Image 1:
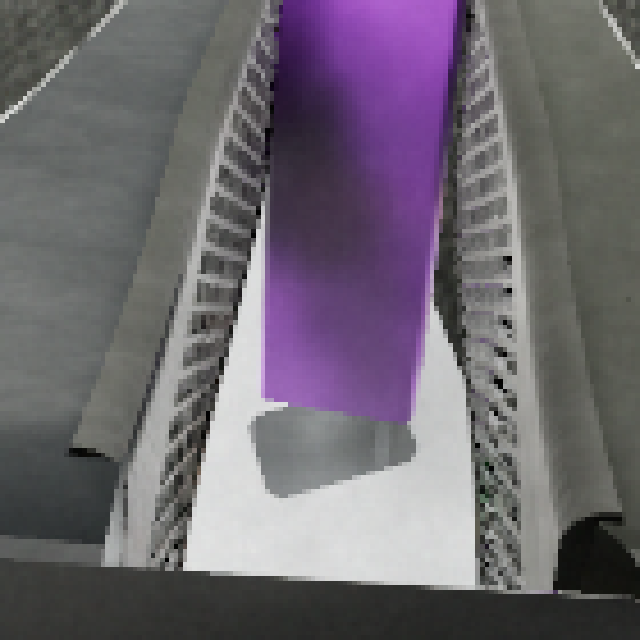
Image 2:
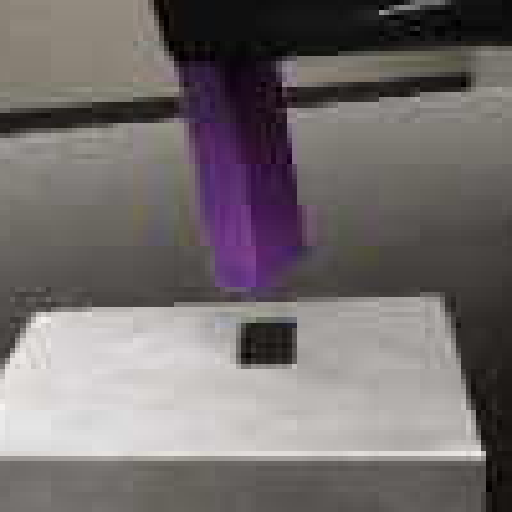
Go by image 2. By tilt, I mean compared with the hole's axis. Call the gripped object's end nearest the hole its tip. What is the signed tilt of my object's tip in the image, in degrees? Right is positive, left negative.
4.5°
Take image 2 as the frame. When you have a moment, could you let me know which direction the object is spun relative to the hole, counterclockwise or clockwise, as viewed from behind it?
Clockwise
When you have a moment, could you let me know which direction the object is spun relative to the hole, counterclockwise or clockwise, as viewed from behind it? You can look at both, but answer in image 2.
Clockwise
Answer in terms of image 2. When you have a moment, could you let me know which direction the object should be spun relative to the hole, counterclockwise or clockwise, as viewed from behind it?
Counterclockwise
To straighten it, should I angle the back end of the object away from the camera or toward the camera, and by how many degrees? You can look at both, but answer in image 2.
Toward the camera, 1.8 degrees
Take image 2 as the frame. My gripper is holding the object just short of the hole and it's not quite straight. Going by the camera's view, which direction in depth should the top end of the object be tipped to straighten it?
Toward the camera
